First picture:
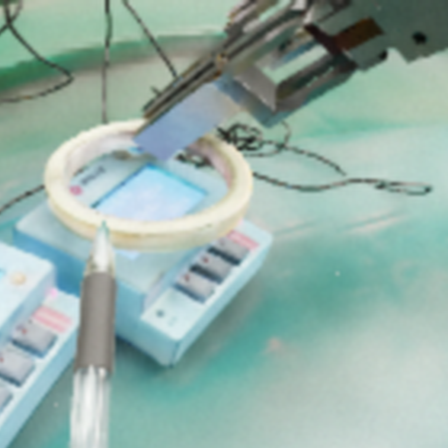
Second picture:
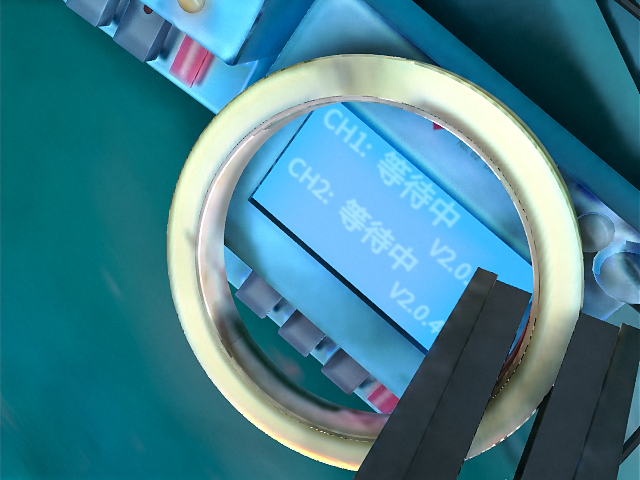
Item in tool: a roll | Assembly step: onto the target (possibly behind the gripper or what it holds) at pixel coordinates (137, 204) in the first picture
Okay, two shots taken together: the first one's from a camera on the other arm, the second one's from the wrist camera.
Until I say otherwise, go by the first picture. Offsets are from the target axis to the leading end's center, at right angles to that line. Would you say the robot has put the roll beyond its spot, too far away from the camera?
No
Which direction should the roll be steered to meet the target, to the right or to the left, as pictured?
It should be steered to the left.
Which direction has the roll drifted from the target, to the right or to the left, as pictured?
It has drifted to the right.
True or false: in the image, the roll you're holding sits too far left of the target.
False
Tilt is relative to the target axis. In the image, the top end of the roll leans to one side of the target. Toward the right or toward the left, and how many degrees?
Toward the left, 7°
